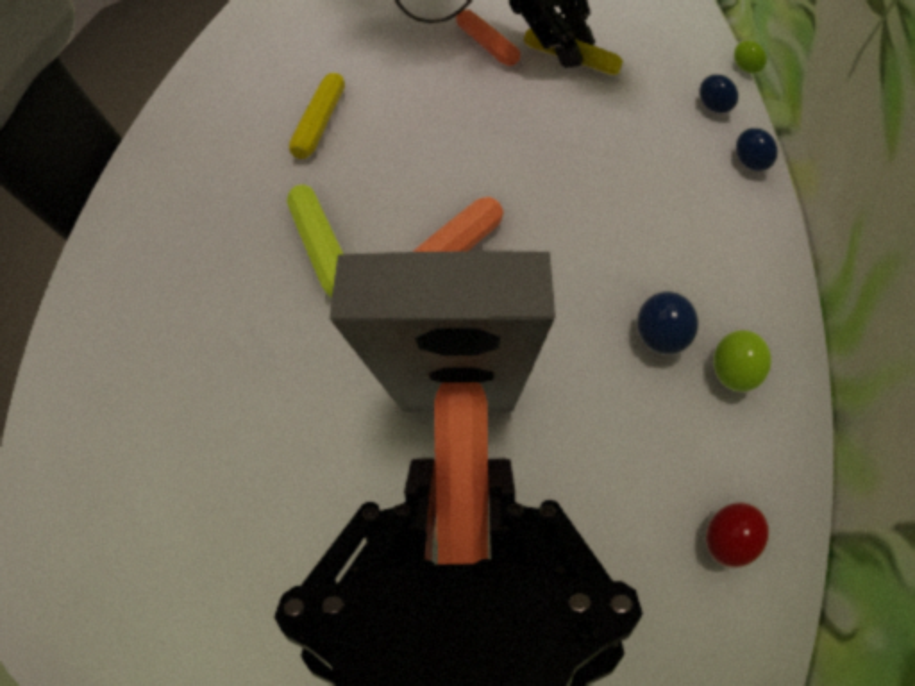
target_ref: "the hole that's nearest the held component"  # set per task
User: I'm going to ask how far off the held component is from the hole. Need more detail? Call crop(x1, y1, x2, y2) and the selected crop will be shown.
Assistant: crop(330, 240, 640, 550)
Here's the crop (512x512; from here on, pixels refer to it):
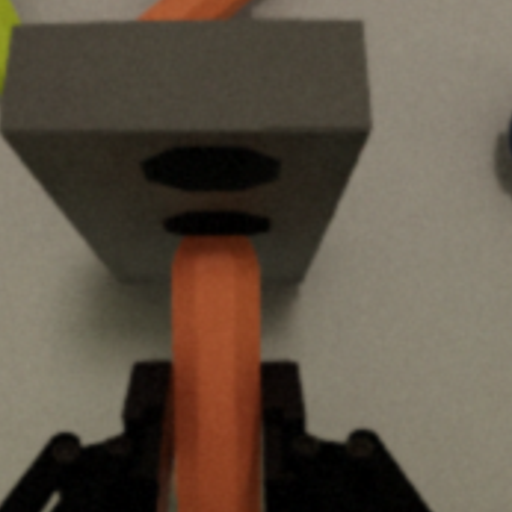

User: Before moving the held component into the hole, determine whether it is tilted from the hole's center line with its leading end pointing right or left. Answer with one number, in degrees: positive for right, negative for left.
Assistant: -1.2

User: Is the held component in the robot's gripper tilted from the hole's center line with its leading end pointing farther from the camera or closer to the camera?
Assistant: Closer

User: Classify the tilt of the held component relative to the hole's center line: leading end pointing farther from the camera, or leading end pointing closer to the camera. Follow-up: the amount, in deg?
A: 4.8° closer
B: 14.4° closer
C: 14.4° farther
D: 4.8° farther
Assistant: B

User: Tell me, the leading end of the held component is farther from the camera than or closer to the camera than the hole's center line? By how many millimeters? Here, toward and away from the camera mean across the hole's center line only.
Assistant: Hard to tell from this view: probably between 2.0 mm closer and 8.0 mm farther. A closer look or another angle would help.
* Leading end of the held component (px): (215, 236)
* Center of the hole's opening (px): (216, 225)
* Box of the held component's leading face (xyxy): [180, 235, 250, 236]
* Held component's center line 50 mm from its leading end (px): (218, 457)
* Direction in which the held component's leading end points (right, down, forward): [-0.01, -1.00, 0.09]
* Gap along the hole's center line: 1.8 mm
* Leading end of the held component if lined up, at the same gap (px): (216, 233)
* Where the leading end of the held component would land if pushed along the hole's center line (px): (215, 228)
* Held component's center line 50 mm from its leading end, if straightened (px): (213, 467)
